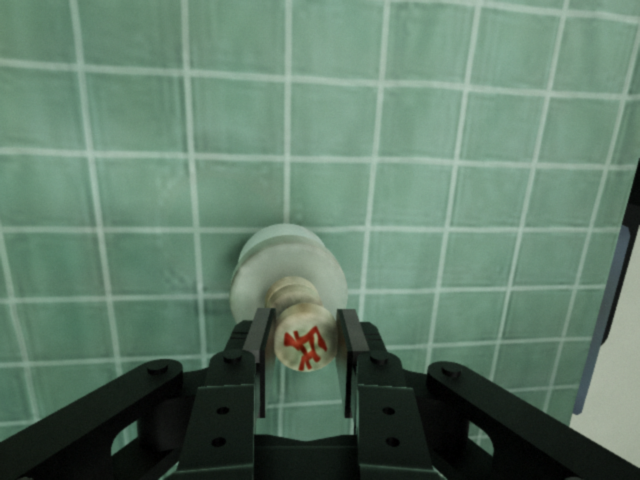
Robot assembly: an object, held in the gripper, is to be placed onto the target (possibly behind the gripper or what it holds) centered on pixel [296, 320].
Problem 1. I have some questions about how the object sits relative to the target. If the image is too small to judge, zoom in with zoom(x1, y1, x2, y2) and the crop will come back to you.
zoom(240, 270, 380, 410)
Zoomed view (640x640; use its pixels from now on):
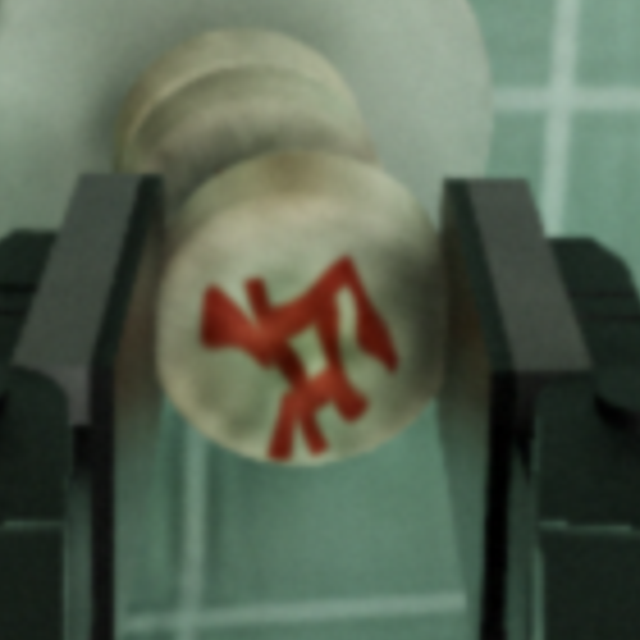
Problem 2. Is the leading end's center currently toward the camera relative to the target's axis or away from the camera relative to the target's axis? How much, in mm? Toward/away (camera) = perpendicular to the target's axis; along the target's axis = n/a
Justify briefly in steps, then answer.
Leading end at [302, 276], target at [258, 229]
Gap along the axis ≈ 11.3 mm
Pushed straight on, it lands at [287, 212]
Its miss has a component of 10.0 px toward the camera
Scale that way ≈ 9.74 px/mm
Offset = 10.0 / 9.74 = 1.0 mm
So: 1.0 mm toward
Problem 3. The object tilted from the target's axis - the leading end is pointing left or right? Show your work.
Leading end at [302, 276]
10 mm back along its center line: [301, 340]
If it were straight, that would be at [316, 340]
The difference has a component of 14.6 px left
At about 12.5 px/mm, that's 14.6 / 12.5 = 1.2 mm
Its rear end leans asin(1.2 / 10) = 7° that way, so its leading end points right
So: Right
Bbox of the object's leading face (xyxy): [156, 144, 447, 402]
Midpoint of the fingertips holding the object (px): [302, 319]
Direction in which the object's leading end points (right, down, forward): [-0.03, -0.30, 0.95]
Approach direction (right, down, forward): [-0.15, -0.30, 0.94]
